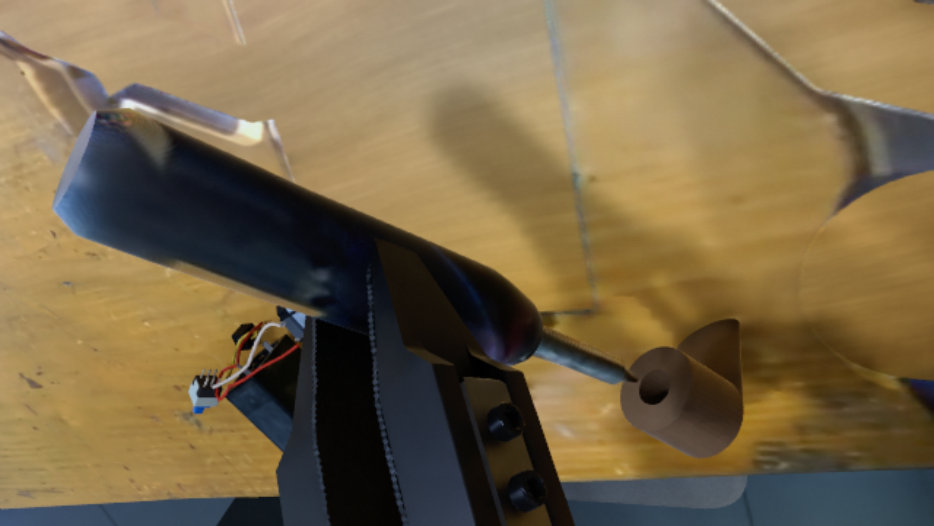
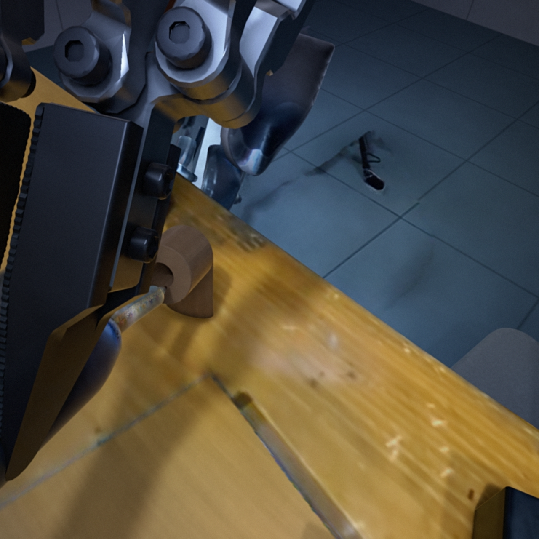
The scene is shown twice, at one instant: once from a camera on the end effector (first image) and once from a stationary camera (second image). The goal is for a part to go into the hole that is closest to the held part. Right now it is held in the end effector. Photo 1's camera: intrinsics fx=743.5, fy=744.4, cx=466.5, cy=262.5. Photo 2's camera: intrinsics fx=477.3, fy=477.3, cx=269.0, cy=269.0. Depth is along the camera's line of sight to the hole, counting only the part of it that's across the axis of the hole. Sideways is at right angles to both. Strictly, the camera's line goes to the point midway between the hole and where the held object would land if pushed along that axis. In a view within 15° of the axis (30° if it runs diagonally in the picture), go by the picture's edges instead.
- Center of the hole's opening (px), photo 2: (161, 275)

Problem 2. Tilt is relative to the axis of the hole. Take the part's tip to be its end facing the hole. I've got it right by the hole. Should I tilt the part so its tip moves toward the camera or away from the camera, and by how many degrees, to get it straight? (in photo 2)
Tip toward the camera, 7°

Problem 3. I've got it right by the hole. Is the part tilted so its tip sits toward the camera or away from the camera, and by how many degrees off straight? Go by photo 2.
Tip away from the camera, 7°
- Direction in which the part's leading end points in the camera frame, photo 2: [0.19, -0.28, 0.94]
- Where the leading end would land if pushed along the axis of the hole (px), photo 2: (168, 284)
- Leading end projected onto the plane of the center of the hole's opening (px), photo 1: (643, 383)
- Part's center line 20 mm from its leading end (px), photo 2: (138, 308)
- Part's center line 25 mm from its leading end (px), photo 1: (567, 352)

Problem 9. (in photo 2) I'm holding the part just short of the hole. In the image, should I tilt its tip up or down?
Up

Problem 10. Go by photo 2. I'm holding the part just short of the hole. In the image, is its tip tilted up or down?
Down
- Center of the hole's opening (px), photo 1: (654, 387)
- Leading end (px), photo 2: (165, 287)
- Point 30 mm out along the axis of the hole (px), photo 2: (113, 318)
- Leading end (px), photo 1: (637, 380)

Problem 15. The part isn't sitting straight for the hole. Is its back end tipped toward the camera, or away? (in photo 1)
Toward

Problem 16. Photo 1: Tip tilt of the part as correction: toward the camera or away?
As correction, the tip should be tilted 5° toward the camera.

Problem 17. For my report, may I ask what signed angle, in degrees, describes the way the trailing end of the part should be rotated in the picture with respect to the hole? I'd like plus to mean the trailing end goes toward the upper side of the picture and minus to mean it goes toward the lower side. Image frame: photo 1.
+6°
